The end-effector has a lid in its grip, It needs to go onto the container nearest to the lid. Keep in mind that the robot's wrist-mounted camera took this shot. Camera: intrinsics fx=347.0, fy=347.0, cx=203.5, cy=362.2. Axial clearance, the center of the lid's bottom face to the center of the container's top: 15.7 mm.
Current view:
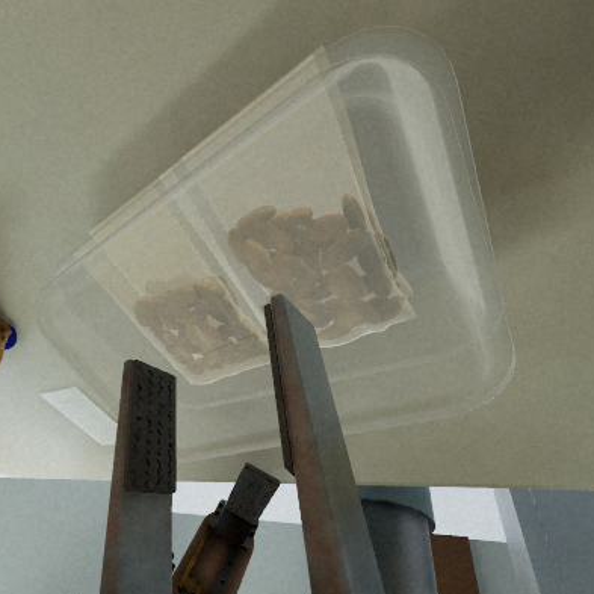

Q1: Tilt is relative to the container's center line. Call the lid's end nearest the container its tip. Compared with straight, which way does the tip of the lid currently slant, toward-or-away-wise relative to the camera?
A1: Away from the camera

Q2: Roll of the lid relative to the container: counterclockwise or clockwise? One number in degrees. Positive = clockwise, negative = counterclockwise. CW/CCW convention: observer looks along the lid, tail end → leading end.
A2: 0

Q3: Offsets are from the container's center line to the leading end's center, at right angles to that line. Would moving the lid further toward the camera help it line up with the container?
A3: Yes

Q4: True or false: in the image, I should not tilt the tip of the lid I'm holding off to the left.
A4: False

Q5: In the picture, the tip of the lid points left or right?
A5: right
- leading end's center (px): (229, 342)
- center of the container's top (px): (239, 309)
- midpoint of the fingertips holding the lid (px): (211, 346)
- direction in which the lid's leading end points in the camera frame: [0.31, -0.60, 0.74]
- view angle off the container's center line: 42°
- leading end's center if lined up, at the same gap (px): (232, 334)
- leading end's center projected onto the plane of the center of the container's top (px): (236, 317)
